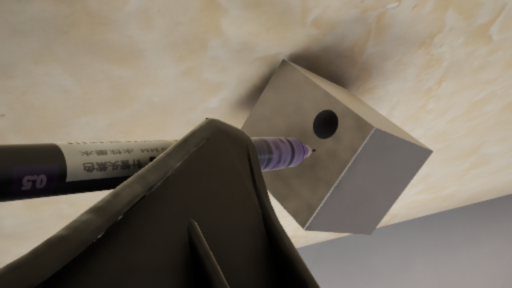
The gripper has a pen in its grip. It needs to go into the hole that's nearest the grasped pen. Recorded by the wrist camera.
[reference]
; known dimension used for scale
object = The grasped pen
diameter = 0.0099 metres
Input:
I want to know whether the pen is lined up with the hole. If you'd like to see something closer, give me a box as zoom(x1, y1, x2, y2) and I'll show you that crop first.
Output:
zoom(240, 90, 380, 230)
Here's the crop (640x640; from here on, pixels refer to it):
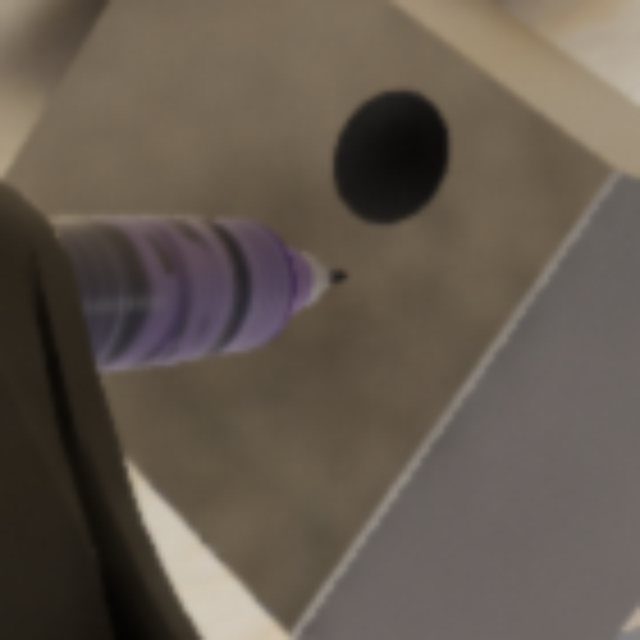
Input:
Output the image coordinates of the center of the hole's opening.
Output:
(390, 156)
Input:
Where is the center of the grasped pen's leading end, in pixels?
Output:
(344, 276)
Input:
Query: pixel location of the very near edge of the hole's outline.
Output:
(445, 173)
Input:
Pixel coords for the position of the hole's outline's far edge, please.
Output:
(337, 141)
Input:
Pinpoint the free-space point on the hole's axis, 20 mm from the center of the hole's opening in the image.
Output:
(230, 98)
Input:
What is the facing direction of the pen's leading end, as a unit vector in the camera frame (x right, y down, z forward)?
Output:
[0.59, -0.02, 0.81]
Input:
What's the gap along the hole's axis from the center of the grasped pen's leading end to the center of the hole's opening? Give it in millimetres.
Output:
2.3 mm
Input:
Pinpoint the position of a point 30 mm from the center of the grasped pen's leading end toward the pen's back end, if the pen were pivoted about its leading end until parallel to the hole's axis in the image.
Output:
(83, 201)
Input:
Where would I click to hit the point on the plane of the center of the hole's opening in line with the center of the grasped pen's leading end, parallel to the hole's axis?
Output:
(361, 281)
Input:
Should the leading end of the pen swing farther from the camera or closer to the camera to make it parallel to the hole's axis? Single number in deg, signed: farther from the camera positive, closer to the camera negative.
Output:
-9.2
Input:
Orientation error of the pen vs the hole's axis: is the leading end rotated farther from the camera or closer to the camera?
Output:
Farther
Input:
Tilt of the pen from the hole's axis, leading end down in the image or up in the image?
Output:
Up
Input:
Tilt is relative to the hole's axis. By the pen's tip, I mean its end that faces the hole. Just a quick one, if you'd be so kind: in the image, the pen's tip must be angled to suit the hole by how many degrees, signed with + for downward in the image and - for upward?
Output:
+9.2°
